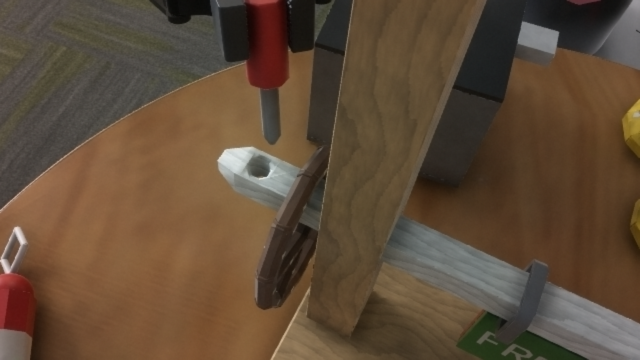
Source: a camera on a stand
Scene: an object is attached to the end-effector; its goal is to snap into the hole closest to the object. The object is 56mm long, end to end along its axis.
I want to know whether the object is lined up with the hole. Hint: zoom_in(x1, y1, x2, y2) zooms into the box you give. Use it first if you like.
zoom_in(190, 60, 340, 210)
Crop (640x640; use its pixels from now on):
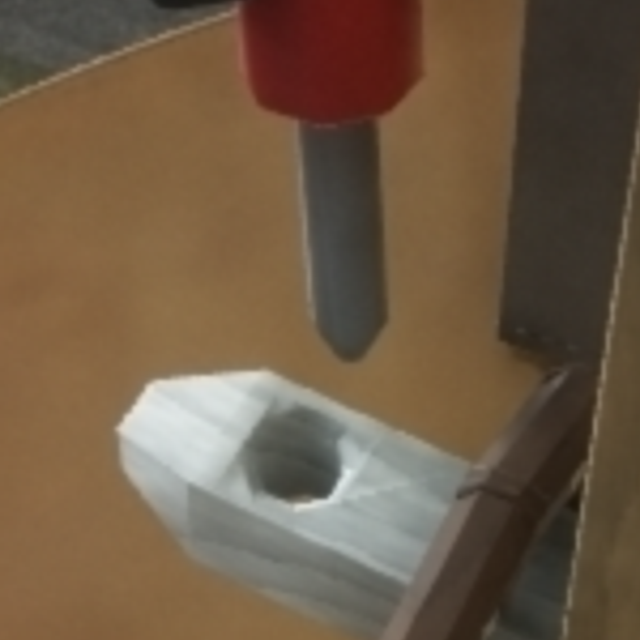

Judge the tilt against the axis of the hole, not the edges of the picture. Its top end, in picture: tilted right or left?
left

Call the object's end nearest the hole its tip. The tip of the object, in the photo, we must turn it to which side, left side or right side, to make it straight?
left

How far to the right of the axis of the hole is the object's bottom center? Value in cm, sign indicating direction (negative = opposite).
0.44

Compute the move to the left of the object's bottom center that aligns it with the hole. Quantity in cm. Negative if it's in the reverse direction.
0.44

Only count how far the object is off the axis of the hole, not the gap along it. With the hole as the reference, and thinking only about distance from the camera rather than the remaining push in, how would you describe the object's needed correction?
Closer to the camera

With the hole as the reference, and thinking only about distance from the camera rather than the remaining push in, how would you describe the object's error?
Further from the camera than the target

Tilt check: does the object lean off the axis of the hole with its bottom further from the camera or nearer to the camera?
nearer

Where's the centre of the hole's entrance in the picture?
(300, 459)

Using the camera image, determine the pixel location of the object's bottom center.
(352, 354)

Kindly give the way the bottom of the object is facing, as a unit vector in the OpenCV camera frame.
[0.00, 0.74, 0.68]

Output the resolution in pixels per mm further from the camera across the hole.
10.3

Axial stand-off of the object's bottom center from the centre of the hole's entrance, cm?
0.18 cm

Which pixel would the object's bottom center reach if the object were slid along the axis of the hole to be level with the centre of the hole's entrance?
(352, 366)
